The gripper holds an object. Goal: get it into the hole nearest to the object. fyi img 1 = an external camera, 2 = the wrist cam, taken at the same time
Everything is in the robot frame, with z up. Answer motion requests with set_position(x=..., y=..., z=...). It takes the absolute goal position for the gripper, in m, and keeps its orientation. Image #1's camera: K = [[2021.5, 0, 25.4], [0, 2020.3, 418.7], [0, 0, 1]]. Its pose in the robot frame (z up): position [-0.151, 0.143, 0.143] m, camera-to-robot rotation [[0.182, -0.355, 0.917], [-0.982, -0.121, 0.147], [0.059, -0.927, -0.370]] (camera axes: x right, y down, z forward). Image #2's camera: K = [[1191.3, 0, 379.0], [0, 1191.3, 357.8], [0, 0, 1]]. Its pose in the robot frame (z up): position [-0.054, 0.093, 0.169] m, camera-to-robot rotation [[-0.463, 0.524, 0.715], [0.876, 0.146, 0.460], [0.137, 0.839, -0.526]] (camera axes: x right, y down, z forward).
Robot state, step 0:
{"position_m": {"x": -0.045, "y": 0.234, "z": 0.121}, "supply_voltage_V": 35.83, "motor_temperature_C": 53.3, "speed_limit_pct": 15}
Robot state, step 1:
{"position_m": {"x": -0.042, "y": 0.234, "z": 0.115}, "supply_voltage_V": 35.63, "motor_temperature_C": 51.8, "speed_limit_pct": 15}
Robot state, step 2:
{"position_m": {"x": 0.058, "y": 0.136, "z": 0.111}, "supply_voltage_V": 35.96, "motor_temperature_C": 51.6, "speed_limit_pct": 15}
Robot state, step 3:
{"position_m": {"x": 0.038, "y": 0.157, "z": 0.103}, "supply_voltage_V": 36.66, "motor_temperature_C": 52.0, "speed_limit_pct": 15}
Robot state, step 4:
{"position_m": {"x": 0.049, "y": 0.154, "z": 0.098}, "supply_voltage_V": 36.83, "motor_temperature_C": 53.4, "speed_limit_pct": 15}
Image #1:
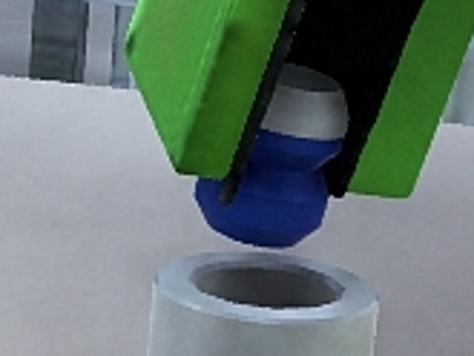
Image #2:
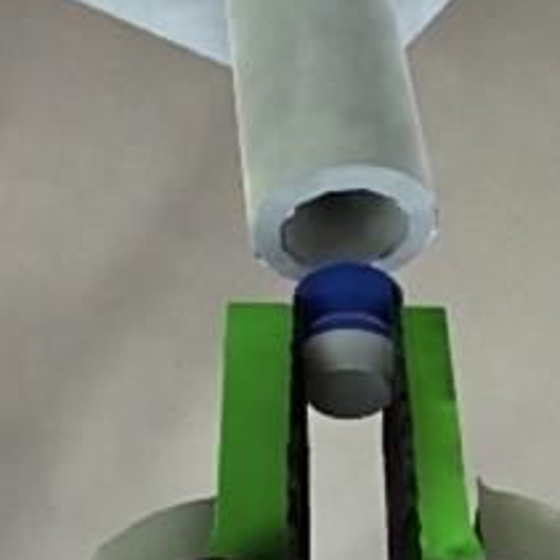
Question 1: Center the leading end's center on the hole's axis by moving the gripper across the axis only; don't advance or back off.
set_position(x=0.044, y=0.152, z=0.098)
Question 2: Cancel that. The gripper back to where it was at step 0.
set_position(x=-0.045, y=0.234, z=0.121)
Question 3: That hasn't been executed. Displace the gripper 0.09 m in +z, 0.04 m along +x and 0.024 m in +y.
set_position(x=0.089, y=0.178, z=0.188)
